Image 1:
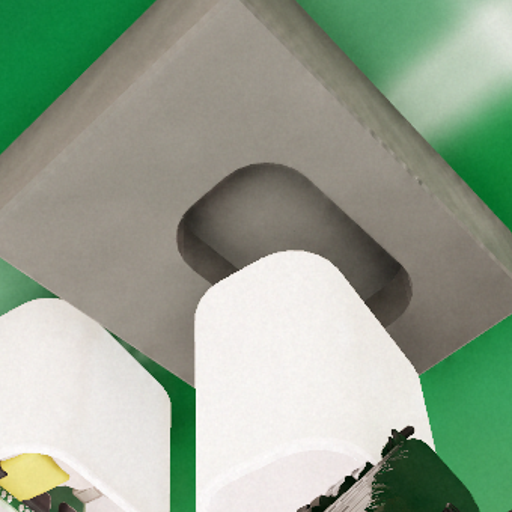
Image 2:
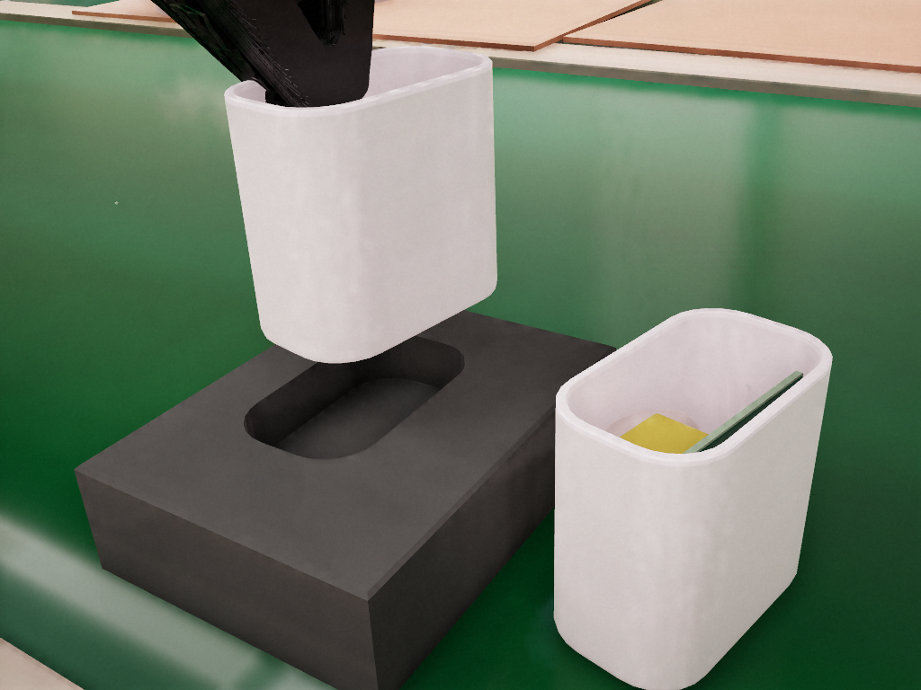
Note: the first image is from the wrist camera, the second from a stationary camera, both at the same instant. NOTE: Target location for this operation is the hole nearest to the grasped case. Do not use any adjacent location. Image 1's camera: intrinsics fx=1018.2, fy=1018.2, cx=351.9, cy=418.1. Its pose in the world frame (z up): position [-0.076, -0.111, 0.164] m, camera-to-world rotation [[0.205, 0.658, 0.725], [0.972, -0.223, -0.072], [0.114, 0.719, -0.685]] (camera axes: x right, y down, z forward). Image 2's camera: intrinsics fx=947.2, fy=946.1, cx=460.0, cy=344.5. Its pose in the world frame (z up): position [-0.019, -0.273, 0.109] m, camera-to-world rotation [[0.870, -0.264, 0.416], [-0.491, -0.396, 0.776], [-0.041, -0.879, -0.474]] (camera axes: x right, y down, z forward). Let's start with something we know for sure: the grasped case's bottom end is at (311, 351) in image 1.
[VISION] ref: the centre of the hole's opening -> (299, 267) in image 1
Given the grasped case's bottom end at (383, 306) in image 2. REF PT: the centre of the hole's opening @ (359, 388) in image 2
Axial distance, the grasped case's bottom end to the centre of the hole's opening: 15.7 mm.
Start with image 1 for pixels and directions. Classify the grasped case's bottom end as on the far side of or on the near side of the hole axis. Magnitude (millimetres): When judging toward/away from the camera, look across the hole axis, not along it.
6.2 mm to the far side
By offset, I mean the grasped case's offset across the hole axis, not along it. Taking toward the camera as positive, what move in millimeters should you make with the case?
6.2 mm
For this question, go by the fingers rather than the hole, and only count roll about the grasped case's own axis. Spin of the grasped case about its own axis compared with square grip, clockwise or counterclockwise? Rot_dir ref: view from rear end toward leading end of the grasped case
Clockwise
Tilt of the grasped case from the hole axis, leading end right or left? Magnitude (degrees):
0°
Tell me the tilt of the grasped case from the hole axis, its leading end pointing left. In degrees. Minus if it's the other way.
0
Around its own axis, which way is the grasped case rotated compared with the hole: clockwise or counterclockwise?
Clockwise
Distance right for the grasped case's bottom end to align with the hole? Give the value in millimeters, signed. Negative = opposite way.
-0.4
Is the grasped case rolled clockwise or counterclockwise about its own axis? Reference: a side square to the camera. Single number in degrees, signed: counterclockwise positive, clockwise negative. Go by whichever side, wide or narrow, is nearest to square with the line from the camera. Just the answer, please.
26
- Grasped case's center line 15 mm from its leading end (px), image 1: (319, 412)
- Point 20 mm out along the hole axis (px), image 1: (308, 341)
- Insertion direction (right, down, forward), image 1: [-0.11, -0.72, 0.69]
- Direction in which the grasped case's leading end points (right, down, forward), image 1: [-0.11, -0.72, 0.69]
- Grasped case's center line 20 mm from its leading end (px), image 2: (374, 203)
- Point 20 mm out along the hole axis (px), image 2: (349, 292)
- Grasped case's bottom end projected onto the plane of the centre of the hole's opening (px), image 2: (390, 380)
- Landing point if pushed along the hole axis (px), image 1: (304, 294)
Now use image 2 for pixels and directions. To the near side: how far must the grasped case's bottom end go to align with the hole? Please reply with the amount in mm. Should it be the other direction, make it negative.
1.9
